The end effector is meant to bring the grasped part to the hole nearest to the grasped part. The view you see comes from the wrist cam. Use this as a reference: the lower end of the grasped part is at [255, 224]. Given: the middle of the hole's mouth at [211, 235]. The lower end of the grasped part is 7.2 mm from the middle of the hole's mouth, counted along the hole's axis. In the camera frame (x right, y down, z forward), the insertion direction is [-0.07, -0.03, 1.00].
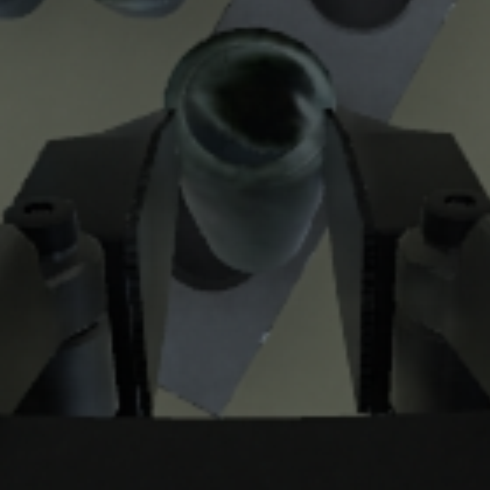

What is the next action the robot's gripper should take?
Tilt the grasped part's tail end 24° down in the image, pivoting on its leading end. Move the grasped part 8.3 mm left and 2.8 mm down in the image. Then push it straight in.
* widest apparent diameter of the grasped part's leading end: 103 px
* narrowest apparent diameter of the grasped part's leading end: 97 px
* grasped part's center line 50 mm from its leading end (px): [249, 108]
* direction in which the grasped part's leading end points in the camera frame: [-0.04, 0.39, 0.92]
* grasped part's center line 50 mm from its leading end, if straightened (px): [258, 261]
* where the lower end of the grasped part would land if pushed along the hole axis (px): [254, 220]
